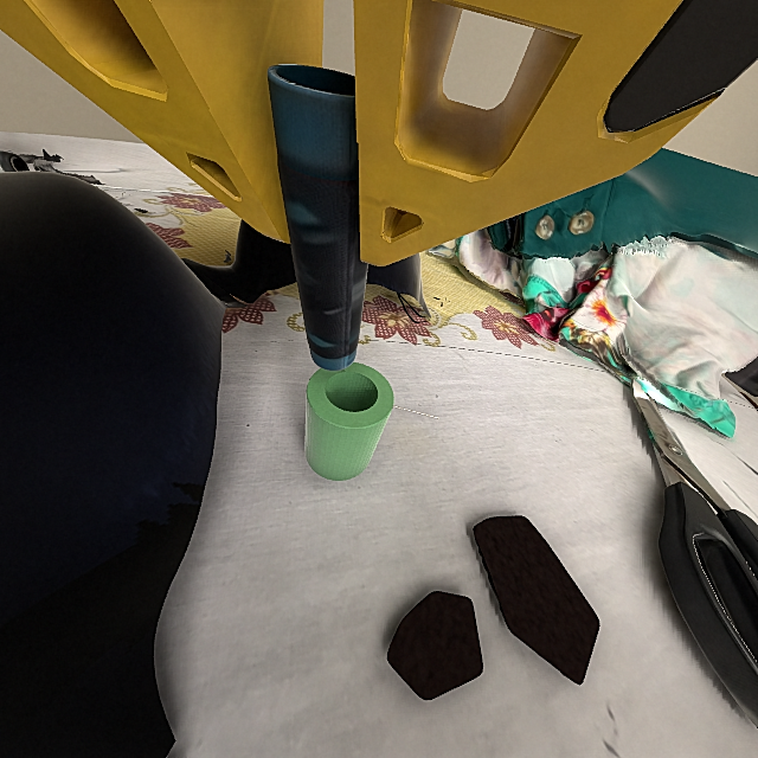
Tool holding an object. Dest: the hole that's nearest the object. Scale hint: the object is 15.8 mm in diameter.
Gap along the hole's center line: 9.5 mm
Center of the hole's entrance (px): (352, 390)
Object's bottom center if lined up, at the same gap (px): (356, 370)
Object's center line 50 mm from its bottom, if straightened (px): (358, 149)
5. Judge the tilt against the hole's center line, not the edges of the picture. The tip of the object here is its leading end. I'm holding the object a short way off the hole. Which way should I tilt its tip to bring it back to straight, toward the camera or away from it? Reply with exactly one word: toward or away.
toward
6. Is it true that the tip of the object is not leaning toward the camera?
Yes
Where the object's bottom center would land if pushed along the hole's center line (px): (331, 372)
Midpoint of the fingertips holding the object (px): (336, 234)
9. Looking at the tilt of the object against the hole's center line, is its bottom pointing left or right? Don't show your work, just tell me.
Right
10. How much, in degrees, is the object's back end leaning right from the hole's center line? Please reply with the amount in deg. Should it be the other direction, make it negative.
-4
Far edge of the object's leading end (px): (336, 335)
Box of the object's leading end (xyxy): [310, 335, 356, 371]
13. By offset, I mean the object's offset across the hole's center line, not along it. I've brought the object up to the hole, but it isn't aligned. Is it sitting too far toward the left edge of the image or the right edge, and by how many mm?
The left edge, 8.1 mm
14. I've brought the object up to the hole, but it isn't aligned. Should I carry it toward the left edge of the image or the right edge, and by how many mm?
The right edge, 8.1 mm
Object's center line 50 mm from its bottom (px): (329, 157)
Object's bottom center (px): (333, 352)
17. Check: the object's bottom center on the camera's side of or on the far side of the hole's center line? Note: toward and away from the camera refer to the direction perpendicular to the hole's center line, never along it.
Far side
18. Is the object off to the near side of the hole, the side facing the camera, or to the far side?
far
